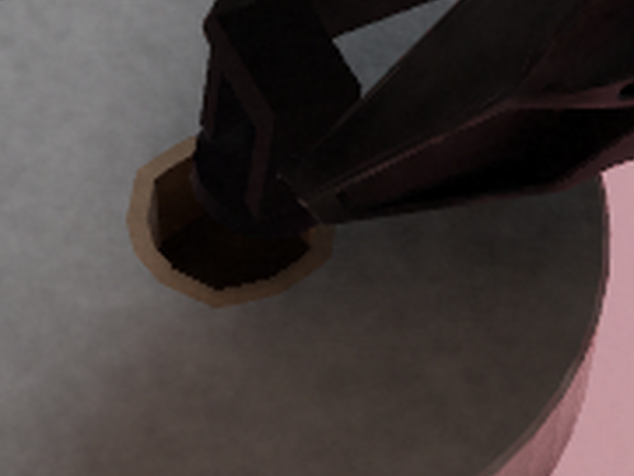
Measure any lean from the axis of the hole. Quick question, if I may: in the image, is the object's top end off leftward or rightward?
It is off 7° rightward.

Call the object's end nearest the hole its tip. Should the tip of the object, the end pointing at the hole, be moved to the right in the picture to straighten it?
Yes

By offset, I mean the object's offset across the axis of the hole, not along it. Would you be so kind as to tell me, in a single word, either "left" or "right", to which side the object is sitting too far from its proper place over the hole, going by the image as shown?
right

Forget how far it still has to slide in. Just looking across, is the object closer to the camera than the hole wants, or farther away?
closer

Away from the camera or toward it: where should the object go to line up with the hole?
Away from it
